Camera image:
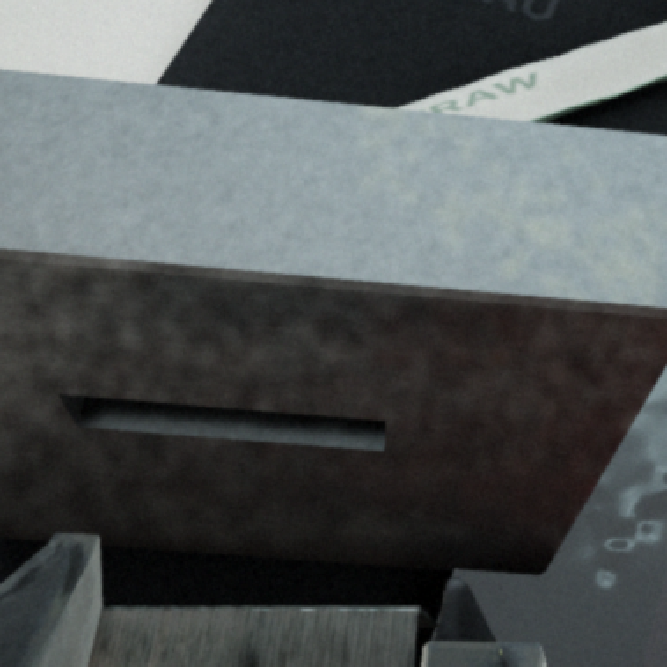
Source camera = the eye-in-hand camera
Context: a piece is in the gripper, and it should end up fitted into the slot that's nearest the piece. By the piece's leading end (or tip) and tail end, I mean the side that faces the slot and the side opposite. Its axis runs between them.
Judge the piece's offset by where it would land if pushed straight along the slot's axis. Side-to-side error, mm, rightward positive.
6 mm
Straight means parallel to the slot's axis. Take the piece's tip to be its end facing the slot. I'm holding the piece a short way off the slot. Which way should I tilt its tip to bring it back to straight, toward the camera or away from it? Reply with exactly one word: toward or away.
toward
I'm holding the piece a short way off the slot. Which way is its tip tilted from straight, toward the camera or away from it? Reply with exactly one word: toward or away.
away
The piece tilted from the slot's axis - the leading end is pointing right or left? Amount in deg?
1° right
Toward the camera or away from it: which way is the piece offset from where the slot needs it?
Toward
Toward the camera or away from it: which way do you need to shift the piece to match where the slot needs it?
Away
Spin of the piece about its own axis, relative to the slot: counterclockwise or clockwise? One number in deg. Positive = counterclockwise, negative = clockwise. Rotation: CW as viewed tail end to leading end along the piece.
19
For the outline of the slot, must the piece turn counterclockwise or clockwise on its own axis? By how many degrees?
19° clockwise
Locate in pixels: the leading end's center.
(259, 613)
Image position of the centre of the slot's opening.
(228, 424)
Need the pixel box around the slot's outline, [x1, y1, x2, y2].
[58, 394, 386, 451]
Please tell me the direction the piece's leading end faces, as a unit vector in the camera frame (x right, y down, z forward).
[0.05, -0.81, 0.59]
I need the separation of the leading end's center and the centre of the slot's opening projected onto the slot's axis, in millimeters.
22
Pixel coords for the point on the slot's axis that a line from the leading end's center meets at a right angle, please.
(187, 647)
